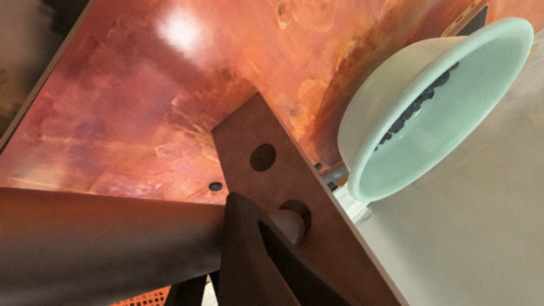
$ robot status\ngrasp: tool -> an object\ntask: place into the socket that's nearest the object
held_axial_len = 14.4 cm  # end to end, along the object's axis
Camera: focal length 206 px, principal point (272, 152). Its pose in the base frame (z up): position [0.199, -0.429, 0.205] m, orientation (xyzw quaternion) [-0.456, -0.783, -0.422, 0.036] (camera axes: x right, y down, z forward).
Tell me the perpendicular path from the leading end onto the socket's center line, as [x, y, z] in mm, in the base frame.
[-4.3, 1.3, -4.7]

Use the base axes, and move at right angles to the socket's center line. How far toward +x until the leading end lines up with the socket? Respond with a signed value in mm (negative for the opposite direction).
-4

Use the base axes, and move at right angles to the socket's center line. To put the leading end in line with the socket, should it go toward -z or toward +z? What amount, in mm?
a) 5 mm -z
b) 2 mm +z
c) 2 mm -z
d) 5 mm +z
a

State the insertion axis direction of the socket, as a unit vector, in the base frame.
[0.29, 0.96, 0.00]

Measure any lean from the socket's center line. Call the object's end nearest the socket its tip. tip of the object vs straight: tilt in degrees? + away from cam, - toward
+7°

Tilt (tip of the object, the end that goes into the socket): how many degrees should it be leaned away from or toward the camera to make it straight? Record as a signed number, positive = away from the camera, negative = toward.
-7°

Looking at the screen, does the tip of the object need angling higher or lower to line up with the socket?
Lower

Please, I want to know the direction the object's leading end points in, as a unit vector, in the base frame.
[0.22, 0.96, -0.18]

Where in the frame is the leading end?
(288, 227)

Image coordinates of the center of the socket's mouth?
(292, 219)

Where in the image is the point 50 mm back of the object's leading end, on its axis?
(249, 232)

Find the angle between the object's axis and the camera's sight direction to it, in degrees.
22 deg

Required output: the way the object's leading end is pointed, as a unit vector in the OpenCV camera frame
[0.44, 0.27, 0.85]

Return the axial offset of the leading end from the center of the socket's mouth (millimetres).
4 mm

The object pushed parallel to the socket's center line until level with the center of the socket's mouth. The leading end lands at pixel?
(291, 228)

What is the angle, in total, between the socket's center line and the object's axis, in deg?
11 deg
